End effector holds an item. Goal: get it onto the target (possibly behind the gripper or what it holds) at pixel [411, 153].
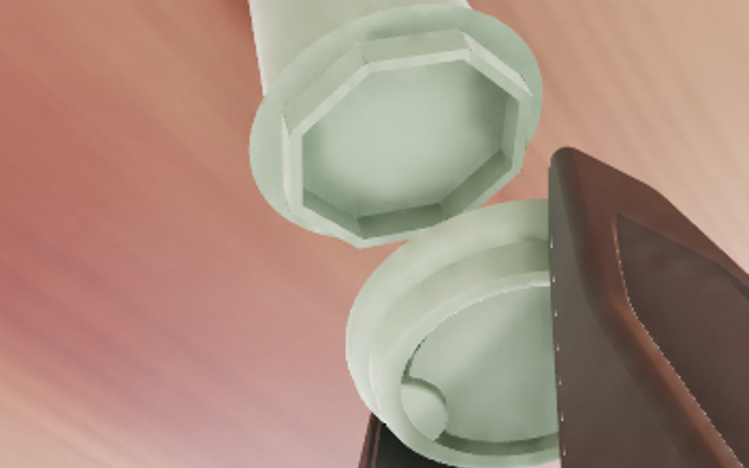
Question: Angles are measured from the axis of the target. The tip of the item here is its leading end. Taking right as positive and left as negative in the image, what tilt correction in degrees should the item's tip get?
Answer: -8.5°
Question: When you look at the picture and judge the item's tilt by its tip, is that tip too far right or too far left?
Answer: The tip is too far right.
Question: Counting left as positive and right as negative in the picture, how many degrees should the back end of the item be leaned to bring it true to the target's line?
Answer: -8.5°
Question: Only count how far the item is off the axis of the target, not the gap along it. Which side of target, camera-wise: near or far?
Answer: Far.
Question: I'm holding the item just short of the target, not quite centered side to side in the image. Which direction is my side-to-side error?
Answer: Rightward.
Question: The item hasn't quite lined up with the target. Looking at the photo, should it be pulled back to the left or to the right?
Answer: It should be pulled back to the left.
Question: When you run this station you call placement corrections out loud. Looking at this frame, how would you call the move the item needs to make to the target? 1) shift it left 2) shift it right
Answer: 1
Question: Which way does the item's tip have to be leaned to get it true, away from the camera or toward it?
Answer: Toward
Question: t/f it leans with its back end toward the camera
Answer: true
